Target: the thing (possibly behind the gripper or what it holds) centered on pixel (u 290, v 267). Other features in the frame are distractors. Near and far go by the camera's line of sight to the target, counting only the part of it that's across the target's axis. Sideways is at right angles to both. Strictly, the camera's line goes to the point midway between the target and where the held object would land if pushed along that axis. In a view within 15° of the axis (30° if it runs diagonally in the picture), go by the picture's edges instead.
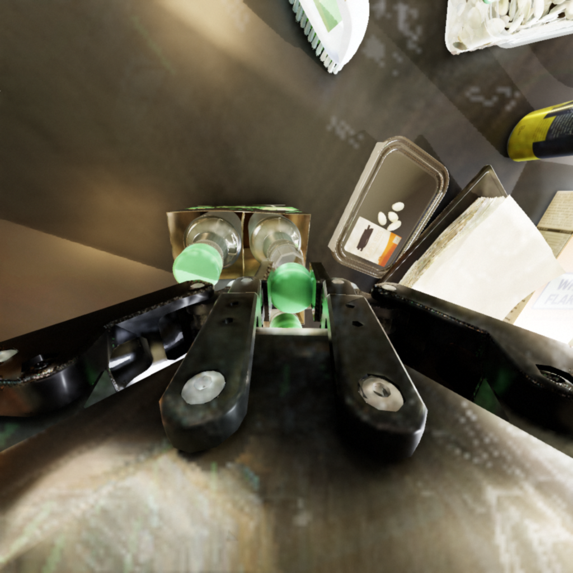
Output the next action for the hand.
Tilt the gripped cap's tail end 8 deg to the right and 9 deg further from the camera, pivoting on its leading end. Shift the gripped cap 3.7 mm to the right and 6.7 mm nearer to the camera. Then push it straight on.
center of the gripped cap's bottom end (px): (291, 282)
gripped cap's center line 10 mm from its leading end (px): (291, 287)
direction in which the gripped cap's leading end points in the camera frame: [0.01, -0.36, 0.93]
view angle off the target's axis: 23 deg
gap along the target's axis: 5.2 mm
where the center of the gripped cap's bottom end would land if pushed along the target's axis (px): (289, 278)
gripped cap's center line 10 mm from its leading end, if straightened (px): (294, 288)
